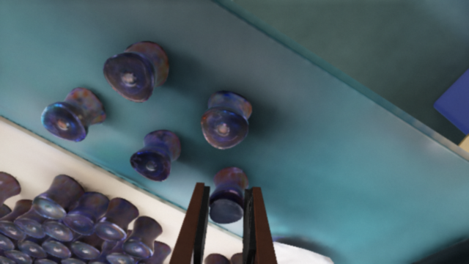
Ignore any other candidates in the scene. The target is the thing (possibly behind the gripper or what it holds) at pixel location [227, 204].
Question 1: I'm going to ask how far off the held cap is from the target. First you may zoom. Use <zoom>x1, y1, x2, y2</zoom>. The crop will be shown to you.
<zoom>190, 164, 290, 264</zoom>
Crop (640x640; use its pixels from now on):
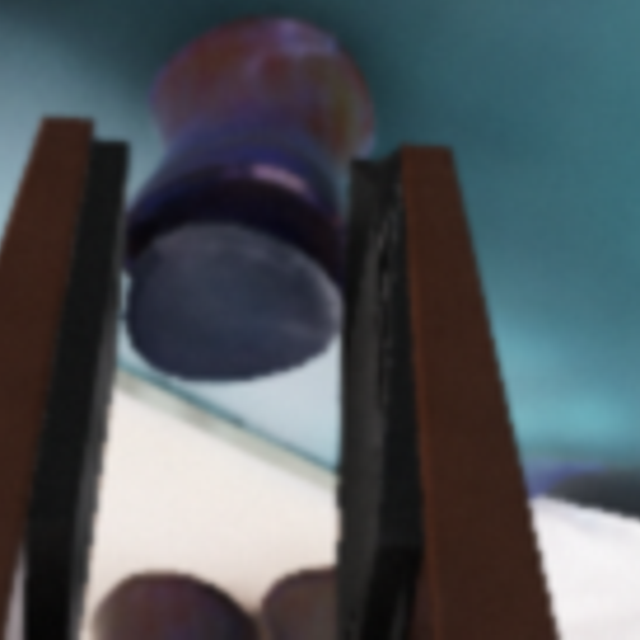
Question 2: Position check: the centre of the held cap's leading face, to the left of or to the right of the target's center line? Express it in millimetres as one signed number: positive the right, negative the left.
-0.4
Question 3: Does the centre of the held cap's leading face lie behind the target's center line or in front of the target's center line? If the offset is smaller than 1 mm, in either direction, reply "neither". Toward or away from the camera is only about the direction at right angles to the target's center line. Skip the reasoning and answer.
neither
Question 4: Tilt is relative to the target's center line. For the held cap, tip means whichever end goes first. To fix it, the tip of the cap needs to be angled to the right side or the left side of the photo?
It needs to be angled to the right side.
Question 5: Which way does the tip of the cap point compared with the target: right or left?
Left
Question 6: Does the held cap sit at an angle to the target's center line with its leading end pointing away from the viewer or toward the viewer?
away
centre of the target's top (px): (240, 259)
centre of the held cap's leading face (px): (228, 301)
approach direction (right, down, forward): [0.11, -0.55, 0.83]
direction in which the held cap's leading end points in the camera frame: [0.02, -0.50, 0.87]
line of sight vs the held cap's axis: 48°
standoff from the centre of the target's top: 4.7 mm
